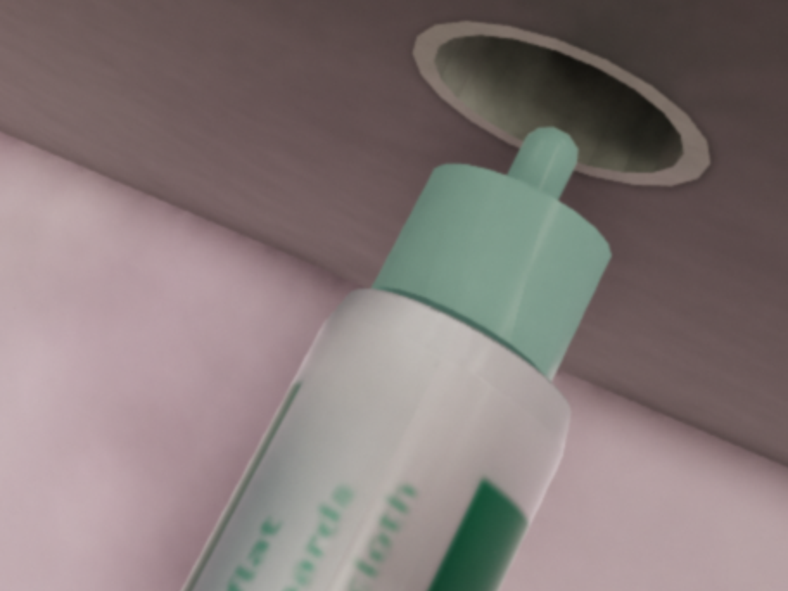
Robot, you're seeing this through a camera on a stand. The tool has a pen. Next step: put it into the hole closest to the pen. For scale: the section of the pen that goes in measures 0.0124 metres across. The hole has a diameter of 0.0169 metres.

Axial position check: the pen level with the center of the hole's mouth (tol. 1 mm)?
Yes
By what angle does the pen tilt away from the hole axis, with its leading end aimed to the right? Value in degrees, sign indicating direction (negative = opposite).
+1
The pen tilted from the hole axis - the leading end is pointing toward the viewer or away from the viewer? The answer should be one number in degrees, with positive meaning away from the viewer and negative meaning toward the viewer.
0
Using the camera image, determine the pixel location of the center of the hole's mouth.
(552,105)
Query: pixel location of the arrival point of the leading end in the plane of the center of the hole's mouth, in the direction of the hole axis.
(562,126)
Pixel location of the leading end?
(560,131)
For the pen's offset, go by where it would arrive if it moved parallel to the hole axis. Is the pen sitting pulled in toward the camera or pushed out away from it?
Pushed out away from the camera, 2.8 mm.
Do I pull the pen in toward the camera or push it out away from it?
Pull it in toward the camera, 2.8 mm.
